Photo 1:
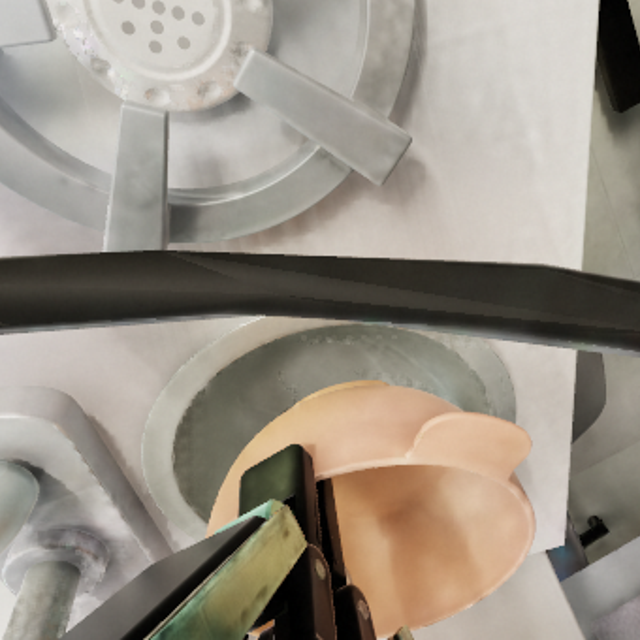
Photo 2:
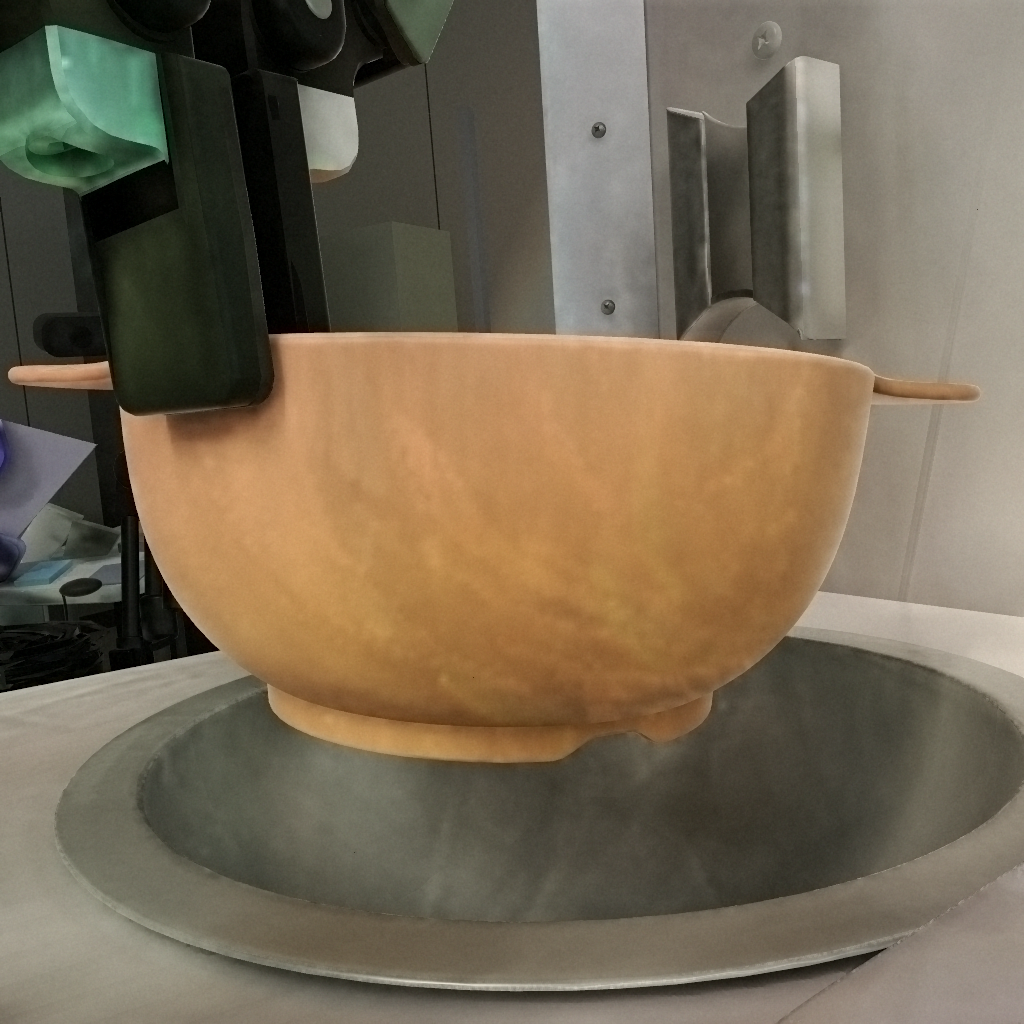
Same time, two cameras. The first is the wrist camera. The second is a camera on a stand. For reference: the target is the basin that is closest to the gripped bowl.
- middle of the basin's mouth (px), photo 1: [342, 453]
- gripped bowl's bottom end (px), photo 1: [357, 441]
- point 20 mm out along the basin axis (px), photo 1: [347, 490]
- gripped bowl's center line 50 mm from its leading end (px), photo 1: [374, 550]
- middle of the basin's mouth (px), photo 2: [572, 719]
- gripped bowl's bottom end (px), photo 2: [491, 695]
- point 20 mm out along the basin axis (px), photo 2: [566, 606]
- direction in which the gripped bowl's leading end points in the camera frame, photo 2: [-0.02, 1.00, 0.07]
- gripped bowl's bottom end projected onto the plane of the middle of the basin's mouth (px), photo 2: [493, 724]
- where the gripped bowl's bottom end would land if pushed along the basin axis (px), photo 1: [355, 432]

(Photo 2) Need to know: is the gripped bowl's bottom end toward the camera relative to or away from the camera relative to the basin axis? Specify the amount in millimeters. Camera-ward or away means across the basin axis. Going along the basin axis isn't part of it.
toward, 0.2 mm

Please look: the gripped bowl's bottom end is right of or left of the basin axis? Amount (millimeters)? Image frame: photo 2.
left, 13.9 mm

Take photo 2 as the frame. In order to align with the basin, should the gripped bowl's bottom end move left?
no

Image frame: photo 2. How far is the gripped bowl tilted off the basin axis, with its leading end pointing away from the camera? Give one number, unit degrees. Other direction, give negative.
-1

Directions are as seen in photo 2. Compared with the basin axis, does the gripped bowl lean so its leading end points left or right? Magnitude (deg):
left, 4°
